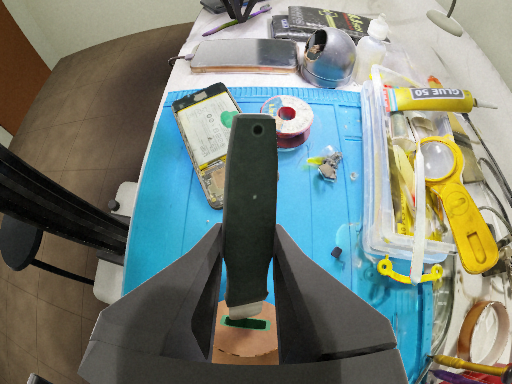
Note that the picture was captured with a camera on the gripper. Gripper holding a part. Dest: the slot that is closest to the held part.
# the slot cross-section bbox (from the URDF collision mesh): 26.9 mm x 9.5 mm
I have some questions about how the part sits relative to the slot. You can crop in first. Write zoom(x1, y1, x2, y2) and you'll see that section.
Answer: zoom(120, 130, 330, 340)
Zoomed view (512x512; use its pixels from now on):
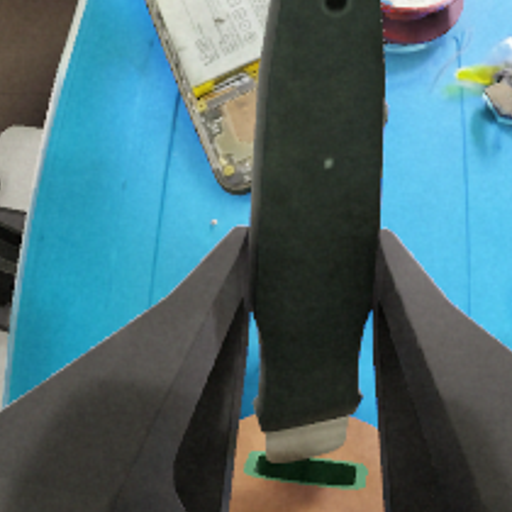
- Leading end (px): (306, 458)
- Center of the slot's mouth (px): (305, 470)
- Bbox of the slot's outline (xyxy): [252, 452, 357, 487]
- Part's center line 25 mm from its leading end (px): (308, 394)
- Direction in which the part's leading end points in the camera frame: [-0.05, 0.92, 0.38]
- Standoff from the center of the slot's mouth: 5.1 mm
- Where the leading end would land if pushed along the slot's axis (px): (305, 471)
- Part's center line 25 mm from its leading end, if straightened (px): (310, 382)

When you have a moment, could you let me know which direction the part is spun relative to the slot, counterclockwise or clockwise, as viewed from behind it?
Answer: Counterclockwise

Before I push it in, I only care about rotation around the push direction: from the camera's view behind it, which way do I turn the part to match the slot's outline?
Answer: Clockwise

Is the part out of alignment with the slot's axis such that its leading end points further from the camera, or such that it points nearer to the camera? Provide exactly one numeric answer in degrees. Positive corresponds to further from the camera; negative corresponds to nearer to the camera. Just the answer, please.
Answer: 11

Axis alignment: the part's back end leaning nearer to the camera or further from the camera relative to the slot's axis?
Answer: Nearer

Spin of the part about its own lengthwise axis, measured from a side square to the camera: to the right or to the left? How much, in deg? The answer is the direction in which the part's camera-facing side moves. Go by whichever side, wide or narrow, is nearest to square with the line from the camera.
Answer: 19° right

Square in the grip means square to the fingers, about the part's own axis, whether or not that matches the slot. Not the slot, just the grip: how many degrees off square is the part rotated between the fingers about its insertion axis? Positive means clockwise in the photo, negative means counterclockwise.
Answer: -19°

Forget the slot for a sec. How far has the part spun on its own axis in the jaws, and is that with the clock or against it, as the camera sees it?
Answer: 19 degrees against the clock
